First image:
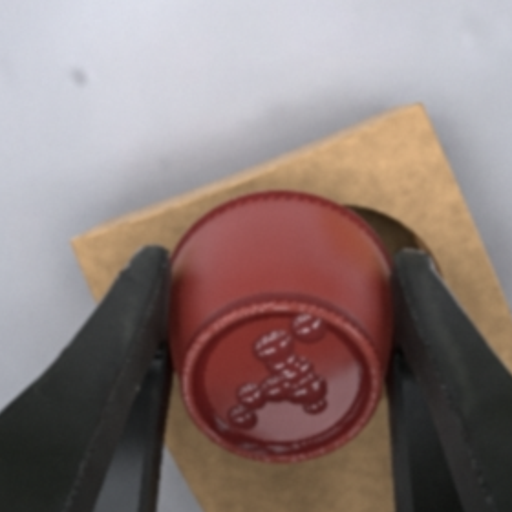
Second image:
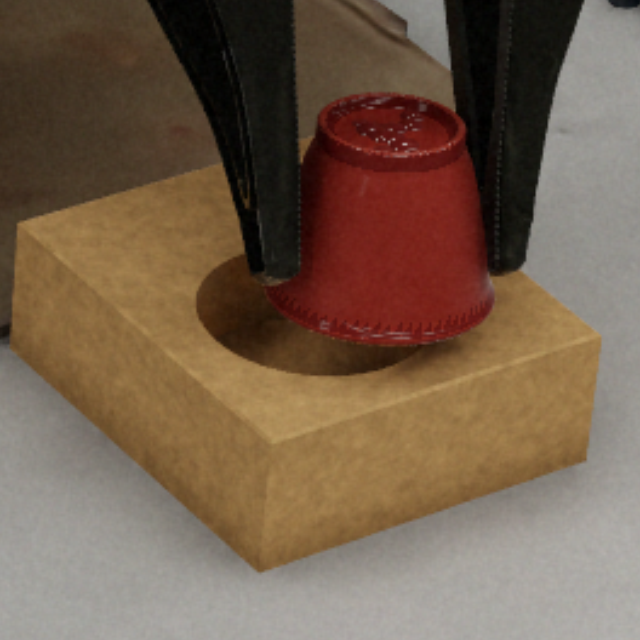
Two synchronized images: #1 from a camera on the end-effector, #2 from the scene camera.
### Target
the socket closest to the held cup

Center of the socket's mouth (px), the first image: [334, 312]
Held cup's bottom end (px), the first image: [280, 297]
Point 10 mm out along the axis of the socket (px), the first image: [340, 329]
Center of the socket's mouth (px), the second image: [315, 309]
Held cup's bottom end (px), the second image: [379, 294]
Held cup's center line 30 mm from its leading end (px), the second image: [391, 132]
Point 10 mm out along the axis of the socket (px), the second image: [319, 259]
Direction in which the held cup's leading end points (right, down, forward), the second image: [-0.09, 0.89, 0.46]
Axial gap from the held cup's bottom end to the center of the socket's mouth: 5.4 mm
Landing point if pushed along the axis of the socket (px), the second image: [376, 321]
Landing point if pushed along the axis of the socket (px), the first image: [279, 289]
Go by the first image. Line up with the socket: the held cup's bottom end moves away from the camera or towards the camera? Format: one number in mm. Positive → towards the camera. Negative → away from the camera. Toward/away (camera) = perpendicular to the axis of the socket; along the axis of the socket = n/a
-6.1
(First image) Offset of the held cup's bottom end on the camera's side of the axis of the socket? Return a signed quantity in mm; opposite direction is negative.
6.1
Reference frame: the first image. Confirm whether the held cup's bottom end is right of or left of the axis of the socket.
Left
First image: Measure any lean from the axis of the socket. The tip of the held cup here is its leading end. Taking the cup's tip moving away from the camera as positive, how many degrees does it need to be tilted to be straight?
6°
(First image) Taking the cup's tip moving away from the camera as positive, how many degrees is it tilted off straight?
-6°
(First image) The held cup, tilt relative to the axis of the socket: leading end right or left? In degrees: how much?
Right, 1°
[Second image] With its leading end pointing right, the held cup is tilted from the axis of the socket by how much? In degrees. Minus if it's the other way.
1
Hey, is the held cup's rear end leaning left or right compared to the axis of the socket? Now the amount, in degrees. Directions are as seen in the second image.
Left, 1°
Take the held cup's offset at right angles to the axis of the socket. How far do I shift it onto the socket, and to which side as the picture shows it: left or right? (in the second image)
10.5 mm to the left
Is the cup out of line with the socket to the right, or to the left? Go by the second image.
right
